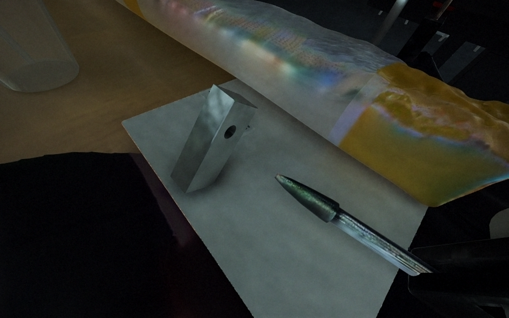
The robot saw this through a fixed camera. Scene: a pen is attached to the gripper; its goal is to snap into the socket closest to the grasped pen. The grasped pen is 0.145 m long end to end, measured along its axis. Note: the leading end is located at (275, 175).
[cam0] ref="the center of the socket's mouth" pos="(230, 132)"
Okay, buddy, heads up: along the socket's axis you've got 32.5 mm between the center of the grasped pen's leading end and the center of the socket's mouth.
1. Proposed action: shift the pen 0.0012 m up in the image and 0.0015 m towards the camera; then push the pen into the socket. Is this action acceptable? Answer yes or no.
No. Swing the pen's rear end 8.6° down in the image and 9.3° towards the camera, pivoting on its leading end. Then make that move, and guide it straight in.
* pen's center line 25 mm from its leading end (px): (323, 206)
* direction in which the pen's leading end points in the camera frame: [-0.83, -0.53, 0.17]
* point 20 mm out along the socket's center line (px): (257, 156)
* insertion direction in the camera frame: [-0.71, -0.63, 0.33]
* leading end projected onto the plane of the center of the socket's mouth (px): (229, 134)
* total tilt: 12.7°
